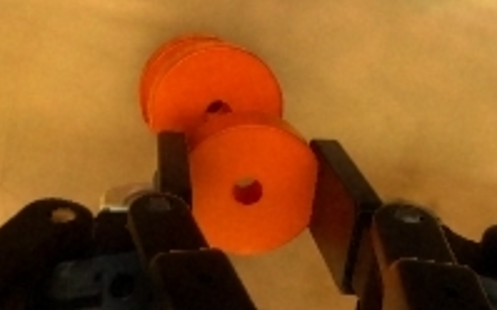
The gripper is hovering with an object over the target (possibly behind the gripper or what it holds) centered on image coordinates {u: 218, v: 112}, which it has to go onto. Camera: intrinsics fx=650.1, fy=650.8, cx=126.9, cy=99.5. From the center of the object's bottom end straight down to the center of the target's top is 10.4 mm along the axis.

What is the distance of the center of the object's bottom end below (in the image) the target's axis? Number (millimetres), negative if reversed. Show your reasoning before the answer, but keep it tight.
Leading end at (243, 174), target at (218, 112)
Gap along the axis ≈ 10.4 mm
Pushed straight on, it lands at (234, 161)
Its miss has a component of 49.6 px toward the bottom of the picture
Scale that way ≈ 3.48 px/mm
Offset = 49.6 / 3.48 = 14.3 mm
=> 14.3
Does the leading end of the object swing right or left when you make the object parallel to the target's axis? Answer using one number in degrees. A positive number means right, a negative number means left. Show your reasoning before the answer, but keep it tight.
Leading end at (243, 174)
10 mm back along its center line: (248, 192)
If it were straight, that would be at (252, 187)
The difference has a component of 3.7 px left
At about 3.96 px/mm, that's 3.7 / 3.96 = 0.9 mm
Its tail end leans asin(0.9 / 10) = 5° that way, so its leading end points right
=> -5
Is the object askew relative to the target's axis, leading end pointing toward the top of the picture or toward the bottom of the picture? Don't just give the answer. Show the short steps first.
Leading end at (243, 174)
10 mm back along its center line: (248, 192)
If it were straight, that would be at (252, 187)
The difference has a component of 5.1 px toward the bottom of the picture
At about 3.8 px/mm, that's 5.1 / 3.8 = 1.3 mm
Its tail end leans asin(1.3 / 10) = 7° that way, so its leading end points toward the top of the picture
=> up
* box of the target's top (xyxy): [150, 45, 284, 176]
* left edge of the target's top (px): (150, 113)
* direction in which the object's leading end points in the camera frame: [0.03, -0.35, 0.94]
